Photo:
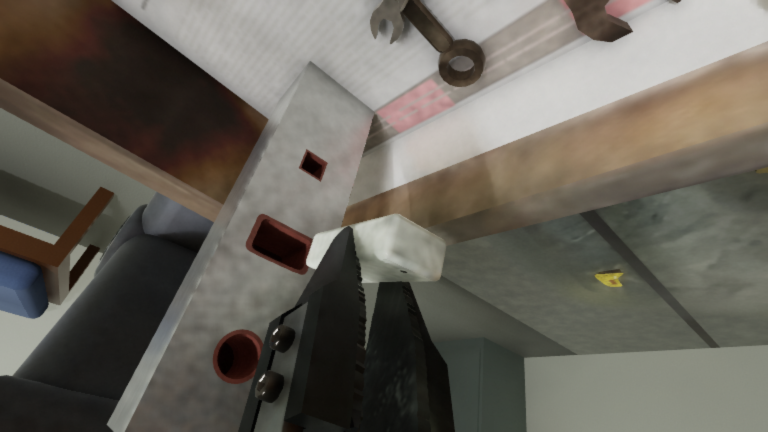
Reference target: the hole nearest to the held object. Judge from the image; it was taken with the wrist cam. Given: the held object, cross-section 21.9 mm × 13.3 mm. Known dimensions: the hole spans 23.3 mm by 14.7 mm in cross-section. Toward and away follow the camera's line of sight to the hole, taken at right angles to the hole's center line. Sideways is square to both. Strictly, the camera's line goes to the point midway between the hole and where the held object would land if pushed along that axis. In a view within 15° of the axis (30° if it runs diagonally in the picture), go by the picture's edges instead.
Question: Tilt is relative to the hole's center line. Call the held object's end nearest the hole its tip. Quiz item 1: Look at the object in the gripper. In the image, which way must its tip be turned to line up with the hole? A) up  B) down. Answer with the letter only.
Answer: B
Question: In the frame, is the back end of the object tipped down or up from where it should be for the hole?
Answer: down
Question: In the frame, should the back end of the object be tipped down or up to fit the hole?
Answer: up
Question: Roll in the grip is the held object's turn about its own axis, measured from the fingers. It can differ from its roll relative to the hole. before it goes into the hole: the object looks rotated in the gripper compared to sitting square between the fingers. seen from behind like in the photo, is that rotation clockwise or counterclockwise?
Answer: counterclockwise
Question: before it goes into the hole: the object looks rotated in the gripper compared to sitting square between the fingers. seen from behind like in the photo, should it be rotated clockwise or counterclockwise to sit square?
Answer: clockwise
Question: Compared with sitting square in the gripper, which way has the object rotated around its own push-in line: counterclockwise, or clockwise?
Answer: It has rotated counterclockwise, by 10 degrees.
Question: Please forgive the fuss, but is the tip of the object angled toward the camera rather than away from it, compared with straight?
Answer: No
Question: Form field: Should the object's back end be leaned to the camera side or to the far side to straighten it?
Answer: The back end should be leaned 7° to the far side.
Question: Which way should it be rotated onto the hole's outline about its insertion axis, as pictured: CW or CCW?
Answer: CW
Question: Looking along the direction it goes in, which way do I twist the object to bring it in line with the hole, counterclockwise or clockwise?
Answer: Twist it 4° clockwise.
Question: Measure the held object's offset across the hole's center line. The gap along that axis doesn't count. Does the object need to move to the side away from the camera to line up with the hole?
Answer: No
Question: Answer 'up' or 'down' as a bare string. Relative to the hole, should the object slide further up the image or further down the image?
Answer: up
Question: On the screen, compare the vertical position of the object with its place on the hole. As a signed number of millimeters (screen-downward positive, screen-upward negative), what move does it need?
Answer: -14 mm
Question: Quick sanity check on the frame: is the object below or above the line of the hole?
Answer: Below
